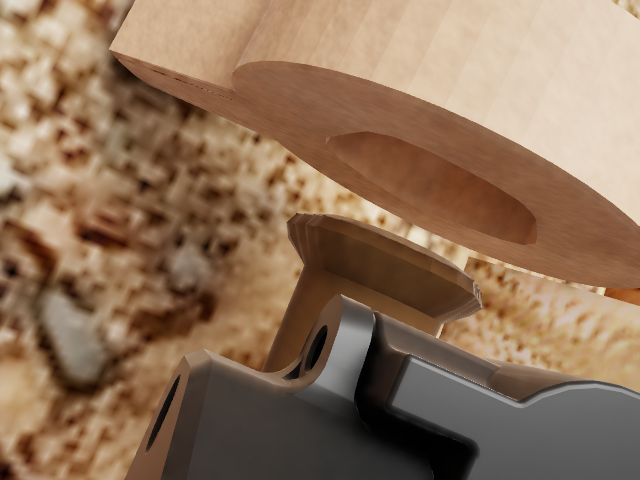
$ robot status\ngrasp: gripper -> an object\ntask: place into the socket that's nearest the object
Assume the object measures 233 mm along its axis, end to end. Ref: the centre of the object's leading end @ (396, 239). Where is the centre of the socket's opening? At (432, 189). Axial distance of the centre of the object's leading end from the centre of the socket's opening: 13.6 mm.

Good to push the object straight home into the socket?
Not yet. Tilt the object's rear end 2.9° left, pivoting on its leading end. Move the object 3 mm right and 7 mm to the near side. Then slide it straight in.
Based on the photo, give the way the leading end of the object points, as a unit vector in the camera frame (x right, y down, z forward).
[0.40, -0.91, 0.10]
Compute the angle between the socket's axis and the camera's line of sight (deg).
76.6°
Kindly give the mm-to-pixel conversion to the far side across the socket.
1.0
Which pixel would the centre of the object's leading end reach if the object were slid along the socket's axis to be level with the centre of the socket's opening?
(420, 190)
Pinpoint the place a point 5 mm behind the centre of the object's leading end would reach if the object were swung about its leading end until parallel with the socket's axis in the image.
(387, 257)
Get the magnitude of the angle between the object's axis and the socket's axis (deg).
3.0°
